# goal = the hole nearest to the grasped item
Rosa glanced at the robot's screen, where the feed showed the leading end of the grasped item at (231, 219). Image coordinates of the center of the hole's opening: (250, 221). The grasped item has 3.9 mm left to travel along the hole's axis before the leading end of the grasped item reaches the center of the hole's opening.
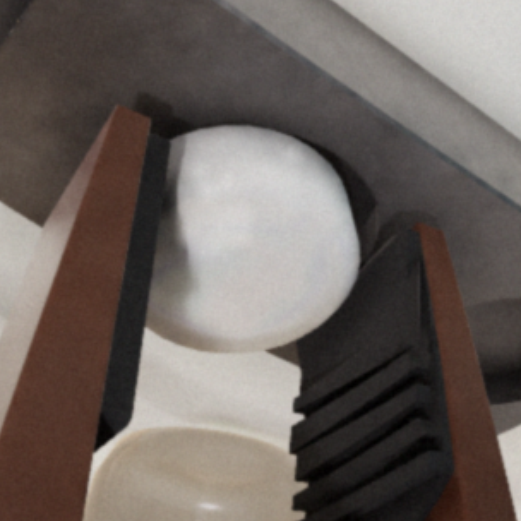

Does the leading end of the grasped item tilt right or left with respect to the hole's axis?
Left
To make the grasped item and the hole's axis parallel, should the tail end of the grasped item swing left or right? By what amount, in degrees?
9.9° left
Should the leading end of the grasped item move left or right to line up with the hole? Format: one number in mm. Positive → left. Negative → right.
-2.6
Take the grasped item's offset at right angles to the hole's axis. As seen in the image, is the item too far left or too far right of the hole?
Too far left
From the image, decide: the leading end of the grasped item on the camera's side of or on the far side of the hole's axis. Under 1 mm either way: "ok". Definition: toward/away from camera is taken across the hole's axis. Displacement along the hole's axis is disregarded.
Camera's side
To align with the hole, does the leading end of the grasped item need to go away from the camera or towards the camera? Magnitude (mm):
4.2 mm away
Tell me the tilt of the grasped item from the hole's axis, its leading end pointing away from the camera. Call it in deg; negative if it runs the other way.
9.8
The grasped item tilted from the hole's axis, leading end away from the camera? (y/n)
Yes
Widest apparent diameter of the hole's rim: 256 px
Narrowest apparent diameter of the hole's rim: 166 px
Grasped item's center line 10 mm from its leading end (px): (235, 269)
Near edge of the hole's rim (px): (268, 128)
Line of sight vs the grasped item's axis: 40.1°
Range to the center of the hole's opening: 11.2 cm
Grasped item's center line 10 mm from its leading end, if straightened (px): (220, 276)
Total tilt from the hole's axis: 13.9°
